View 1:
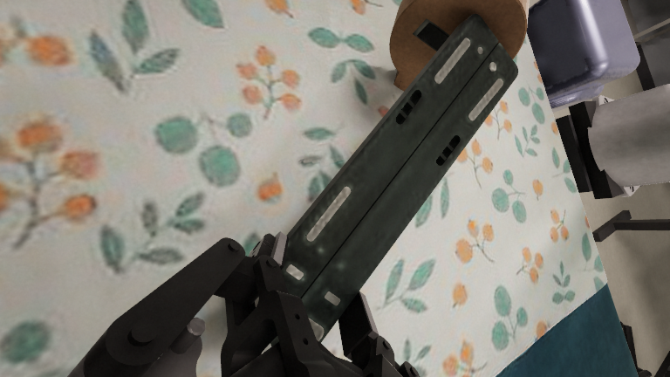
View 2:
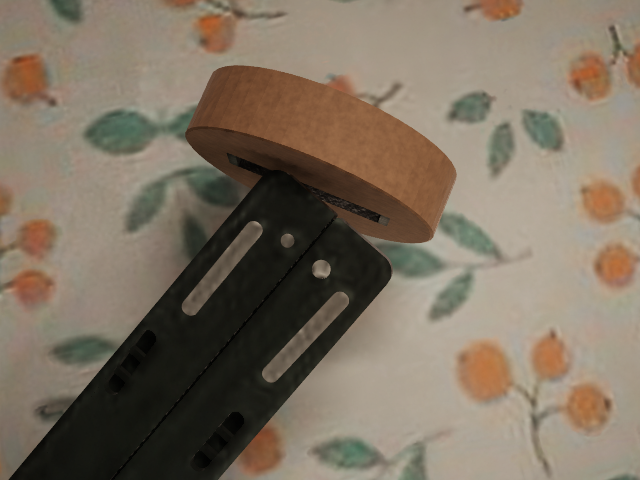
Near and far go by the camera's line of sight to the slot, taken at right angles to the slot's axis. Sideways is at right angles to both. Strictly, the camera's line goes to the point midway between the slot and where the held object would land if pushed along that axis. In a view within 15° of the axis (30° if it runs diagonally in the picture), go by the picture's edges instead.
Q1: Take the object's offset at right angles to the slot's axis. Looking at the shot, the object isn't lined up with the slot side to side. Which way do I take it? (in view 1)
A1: Left
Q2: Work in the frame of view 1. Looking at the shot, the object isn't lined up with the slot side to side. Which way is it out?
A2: Right
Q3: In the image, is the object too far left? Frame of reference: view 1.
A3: No
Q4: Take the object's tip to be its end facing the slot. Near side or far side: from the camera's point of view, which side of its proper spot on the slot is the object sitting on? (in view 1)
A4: Near side
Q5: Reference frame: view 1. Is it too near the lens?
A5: Yes
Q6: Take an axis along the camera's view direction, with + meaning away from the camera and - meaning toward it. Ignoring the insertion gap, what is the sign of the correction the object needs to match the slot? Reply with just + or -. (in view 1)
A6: +
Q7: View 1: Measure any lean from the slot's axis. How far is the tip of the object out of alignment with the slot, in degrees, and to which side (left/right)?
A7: 23 degrees, right
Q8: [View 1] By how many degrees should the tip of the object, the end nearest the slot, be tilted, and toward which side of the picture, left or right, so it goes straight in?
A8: 23° to the left
